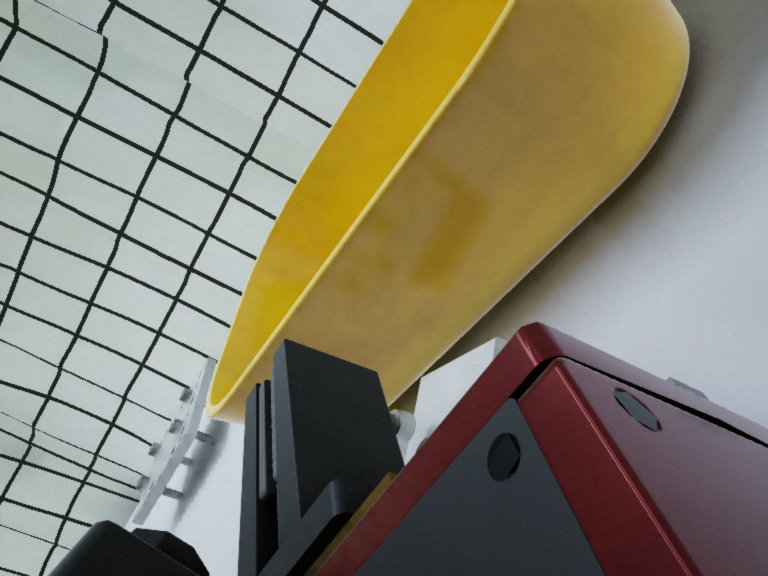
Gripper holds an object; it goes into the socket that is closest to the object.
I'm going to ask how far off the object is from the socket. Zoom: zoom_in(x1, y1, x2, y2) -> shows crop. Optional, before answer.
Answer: zoom_in(360, 360, 480, 480)
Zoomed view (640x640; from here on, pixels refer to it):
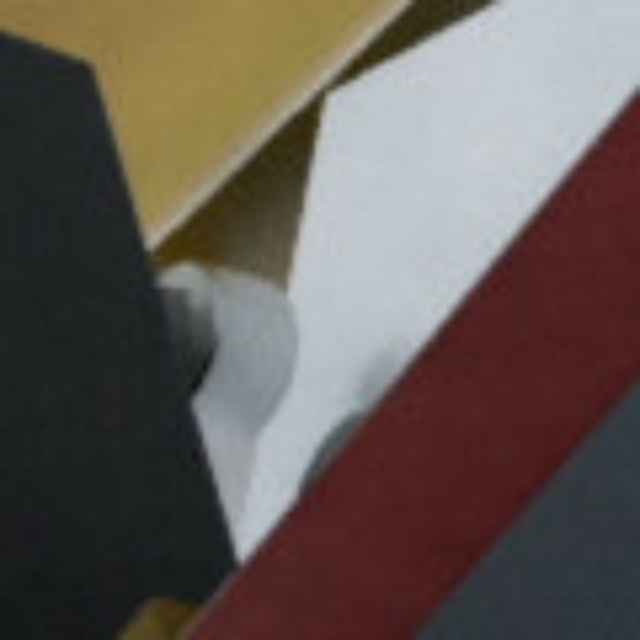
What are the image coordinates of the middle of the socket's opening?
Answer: [340, 501]
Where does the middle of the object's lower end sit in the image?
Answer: [255, 362]
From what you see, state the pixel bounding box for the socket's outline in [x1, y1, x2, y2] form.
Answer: [286, 409, 396, 596]
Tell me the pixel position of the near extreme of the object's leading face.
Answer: [297, 378]
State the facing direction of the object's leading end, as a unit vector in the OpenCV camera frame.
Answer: [0.83, 0.35, 0.44]
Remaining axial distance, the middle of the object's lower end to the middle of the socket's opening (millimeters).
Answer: 7 mm
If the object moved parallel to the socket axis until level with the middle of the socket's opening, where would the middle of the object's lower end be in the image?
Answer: [359, 408]
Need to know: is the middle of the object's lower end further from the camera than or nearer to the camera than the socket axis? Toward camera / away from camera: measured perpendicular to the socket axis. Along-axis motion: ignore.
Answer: Further
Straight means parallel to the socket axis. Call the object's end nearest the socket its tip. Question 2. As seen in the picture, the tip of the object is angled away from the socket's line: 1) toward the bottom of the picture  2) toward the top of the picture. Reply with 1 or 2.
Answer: 2
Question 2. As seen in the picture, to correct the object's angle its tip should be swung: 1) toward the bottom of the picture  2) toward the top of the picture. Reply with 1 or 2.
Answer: 1
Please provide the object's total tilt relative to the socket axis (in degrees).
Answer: 9.1
